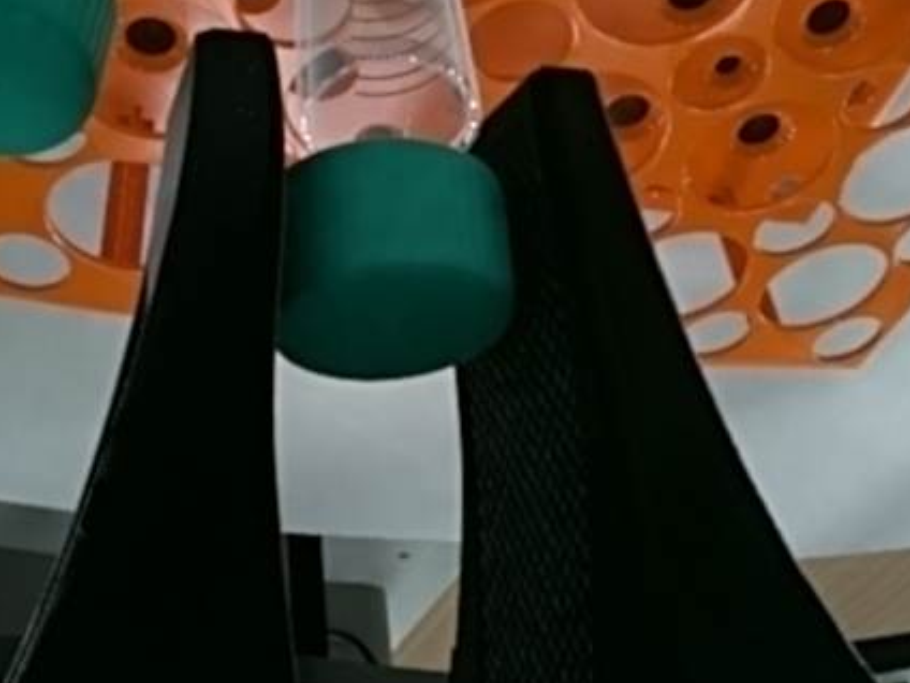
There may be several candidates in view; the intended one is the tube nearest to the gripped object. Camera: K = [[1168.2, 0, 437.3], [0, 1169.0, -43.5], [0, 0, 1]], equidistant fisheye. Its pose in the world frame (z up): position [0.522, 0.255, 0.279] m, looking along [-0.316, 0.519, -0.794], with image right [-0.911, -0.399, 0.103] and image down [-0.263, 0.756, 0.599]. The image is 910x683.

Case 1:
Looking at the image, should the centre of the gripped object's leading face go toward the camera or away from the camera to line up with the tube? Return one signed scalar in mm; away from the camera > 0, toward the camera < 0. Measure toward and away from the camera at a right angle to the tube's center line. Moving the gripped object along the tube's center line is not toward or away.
-2

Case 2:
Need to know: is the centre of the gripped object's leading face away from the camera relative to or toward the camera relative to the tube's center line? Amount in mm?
away, 2 mm

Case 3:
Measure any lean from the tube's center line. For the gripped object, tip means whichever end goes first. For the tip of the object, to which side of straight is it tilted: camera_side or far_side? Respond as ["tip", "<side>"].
["tip", "camera_side"]

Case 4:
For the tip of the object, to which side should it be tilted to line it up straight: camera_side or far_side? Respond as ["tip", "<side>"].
["tip", "far_side"]

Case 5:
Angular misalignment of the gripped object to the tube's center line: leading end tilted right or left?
left

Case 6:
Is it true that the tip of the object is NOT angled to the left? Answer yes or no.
no

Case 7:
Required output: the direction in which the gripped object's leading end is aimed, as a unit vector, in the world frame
[0.07, -0.08, -0.99]

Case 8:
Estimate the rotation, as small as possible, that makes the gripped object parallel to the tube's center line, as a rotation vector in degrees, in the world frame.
[5, 4, 0]

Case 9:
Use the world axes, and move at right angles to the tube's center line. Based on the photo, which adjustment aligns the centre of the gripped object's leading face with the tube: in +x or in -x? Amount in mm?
-x, 1 mm

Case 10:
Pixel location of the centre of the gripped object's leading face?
(377, 213)

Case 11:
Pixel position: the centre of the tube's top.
(389, 122)

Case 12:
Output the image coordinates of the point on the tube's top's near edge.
(383, 53)

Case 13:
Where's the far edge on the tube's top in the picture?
(395, 184)

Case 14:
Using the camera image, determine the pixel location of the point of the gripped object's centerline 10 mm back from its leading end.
(390, 315)

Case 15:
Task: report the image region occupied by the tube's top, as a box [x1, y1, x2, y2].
[297, 53, 481, 184]

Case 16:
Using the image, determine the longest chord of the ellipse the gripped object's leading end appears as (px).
251 px

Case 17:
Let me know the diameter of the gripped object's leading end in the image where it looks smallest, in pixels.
143 px

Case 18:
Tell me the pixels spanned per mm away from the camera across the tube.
7.9

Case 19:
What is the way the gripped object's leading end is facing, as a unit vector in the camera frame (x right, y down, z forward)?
[-0.13, -0.67, 0.73]

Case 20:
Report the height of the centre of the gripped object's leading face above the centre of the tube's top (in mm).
9 mm

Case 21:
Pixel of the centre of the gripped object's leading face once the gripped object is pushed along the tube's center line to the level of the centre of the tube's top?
(370, 137)

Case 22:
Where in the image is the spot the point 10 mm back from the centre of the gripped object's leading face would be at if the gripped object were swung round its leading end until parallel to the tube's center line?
(386, 309)
